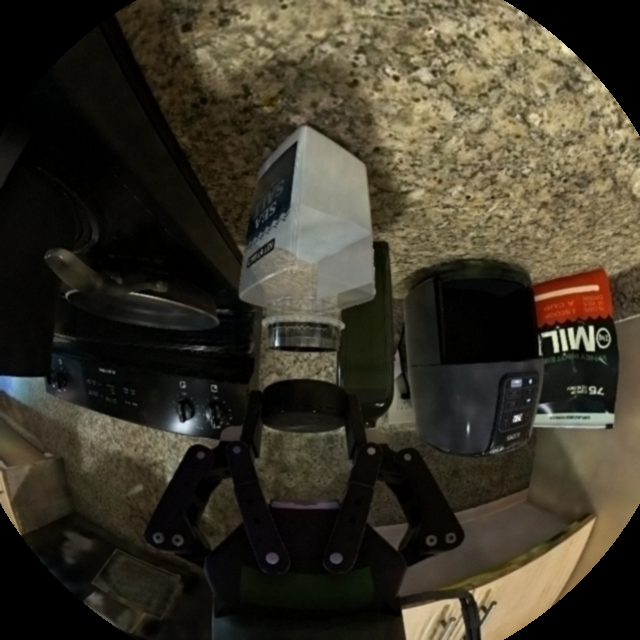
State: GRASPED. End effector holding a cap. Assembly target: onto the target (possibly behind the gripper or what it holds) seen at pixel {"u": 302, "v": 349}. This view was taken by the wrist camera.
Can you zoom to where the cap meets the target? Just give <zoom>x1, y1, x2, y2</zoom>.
<zoom>240, 290, 380, 430</zoom>
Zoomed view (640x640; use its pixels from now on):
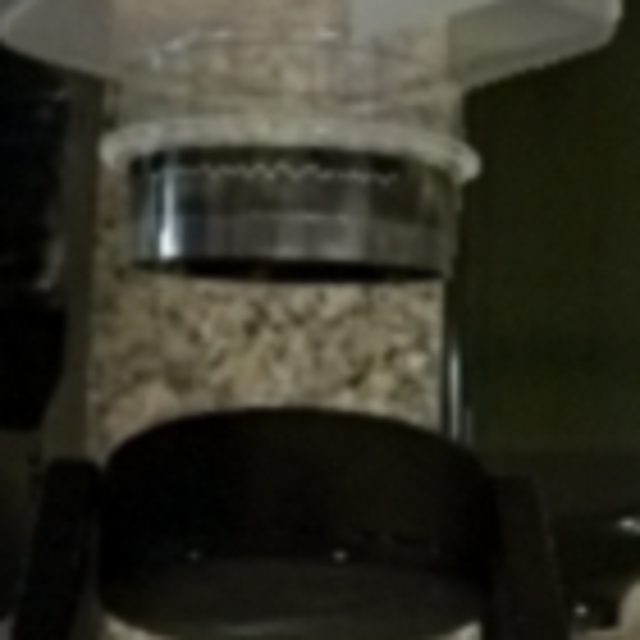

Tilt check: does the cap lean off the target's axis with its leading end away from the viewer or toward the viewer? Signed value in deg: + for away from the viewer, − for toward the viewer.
27

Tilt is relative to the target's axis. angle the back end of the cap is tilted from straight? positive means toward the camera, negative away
+27°

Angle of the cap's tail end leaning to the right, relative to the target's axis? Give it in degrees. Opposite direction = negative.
0
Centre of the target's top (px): (285, 272)
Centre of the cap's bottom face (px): (294, 484)
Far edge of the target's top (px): (286, 284)
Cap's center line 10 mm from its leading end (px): (293, 550)
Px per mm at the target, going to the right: 6.9
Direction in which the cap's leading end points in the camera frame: [-0.01, -0.79, 0.62]
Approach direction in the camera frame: [0.02, -0.98, 0.20]
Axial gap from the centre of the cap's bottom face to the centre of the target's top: 30.6 mm
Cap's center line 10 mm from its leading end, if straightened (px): (293, 552)
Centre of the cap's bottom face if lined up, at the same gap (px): (279, 483)
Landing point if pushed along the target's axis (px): (300, 272)
